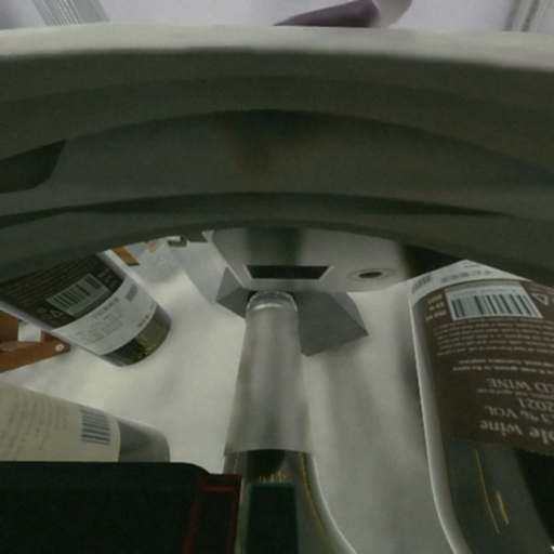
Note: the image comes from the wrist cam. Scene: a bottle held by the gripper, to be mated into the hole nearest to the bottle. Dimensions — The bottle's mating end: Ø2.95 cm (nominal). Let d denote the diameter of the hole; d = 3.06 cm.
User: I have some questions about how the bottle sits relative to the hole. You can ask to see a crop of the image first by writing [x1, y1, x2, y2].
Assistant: [170, 260, 390, 480]
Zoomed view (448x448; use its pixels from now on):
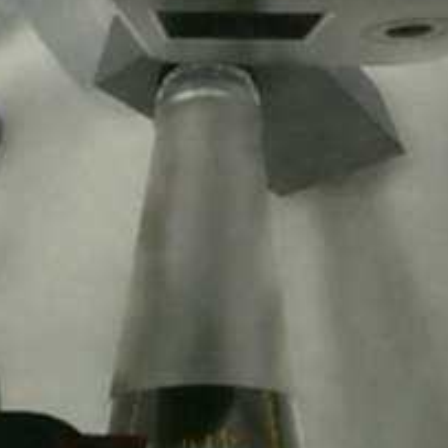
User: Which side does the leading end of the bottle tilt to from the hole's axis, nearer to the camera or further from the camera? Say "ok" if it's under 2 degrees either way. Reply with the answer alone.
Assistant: further
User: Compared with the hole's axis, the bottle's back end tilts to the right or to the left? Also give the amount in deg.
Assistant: 1 degree left
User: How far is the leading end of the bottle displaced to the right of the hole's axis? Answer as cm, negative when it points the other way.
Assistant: 0.03
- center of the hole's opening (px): (207, 84)
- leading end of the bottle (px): (208, 91)
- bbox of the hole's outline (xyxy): [156, 48, 257, 114]
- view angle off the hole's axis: 50 degrees
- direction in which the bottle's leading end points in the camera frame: [-0.01, -0.61, 0.79]
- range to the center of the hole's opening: 11.6 cm
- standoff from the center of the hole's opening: 0.29 cm
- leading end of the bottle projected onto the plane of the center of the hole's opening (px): (208, 83)
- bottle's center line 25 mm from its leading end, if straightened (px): (208, 169)
